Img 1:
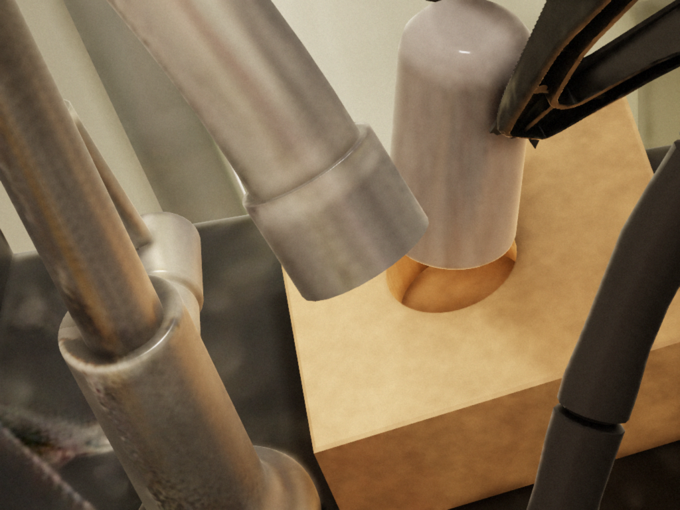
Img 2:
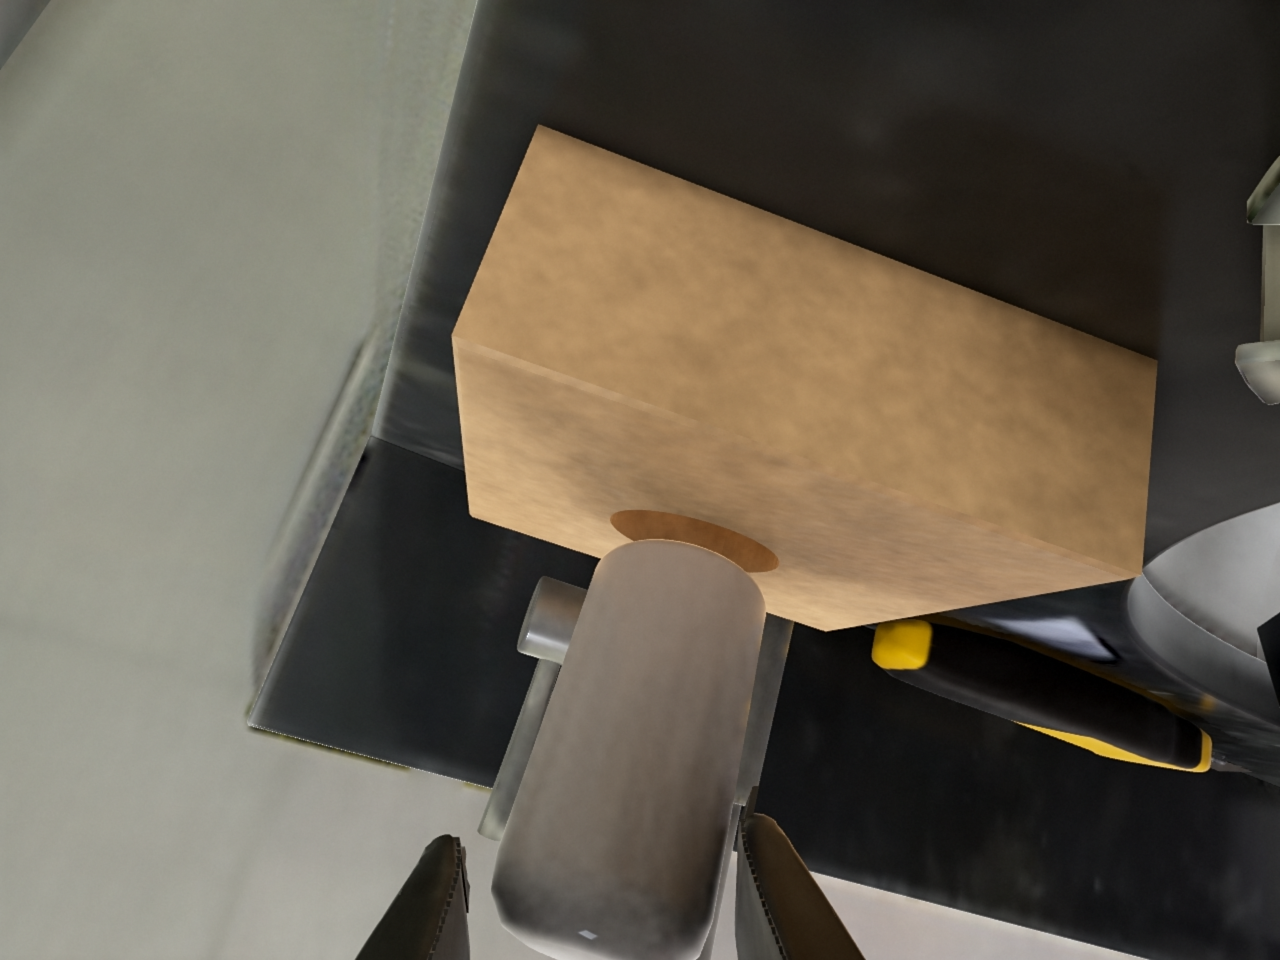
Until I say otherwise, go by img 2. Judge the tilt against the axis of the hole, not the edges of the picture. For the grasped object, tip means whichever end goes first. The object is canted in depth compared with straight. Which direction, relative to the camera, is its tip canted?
Away from the camera
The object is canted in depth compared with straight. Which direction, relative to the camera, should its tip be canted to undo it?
Toward the camera
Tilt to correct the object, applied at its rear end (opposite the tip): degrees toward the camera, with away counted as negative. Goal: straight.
-20°
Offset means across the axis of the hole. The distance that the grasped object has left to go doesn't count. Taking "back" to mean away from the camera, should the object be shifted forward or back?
back
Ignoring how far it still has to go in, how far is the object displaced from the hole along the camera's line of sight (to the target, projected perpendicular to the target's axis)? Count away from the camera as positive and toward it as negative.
-2 mm
